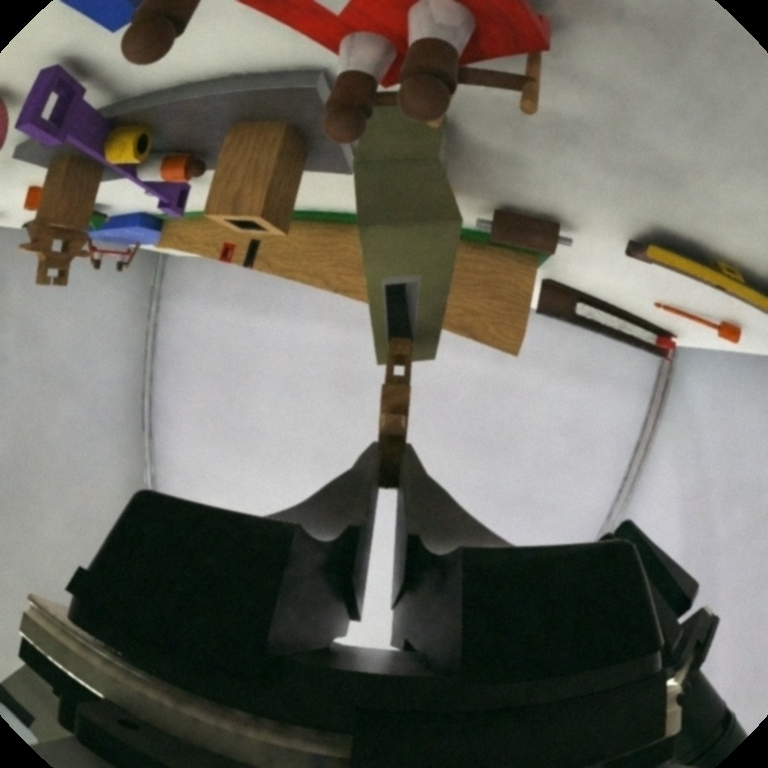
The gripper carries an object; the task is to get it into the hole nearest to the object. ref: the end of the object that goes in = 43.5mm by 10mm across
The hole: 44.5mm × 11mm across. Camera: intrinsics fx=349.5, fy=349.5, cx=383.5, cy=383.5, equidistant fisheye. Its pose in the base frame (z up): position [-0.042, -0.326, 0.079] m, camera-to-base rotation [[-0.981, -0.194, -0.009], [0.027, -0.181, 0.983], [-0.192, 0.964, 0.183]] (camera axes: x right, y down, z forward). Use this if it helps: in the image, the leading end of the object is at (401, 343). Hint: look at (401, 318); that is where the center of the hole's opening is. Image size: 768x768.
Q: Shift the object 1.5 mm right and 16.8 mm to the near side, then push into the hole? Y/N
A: No. Tilt the object's back end 11° right, pivoting on its leading end. Then make that move, and guide it straight in.

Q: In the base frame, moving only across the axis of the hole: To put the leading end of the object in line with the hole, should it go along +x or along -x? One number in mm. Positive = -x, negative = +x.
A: -1.8

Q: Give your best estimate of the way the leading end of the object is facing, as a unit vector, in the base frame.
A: [0.09, 0.49, -0.87]

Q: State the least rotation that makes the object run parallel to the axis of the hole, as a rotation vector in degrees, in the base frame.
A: [3, -9, -5]
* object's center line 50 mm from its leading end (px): (390, 461)
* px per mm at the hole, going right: 2.6
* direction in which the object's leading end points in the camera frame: [0.09, -0.94, 0.32]
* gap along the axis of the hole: 2.2 mm
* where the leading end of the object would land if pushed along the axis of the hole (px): (400, 339)
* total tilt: 11°
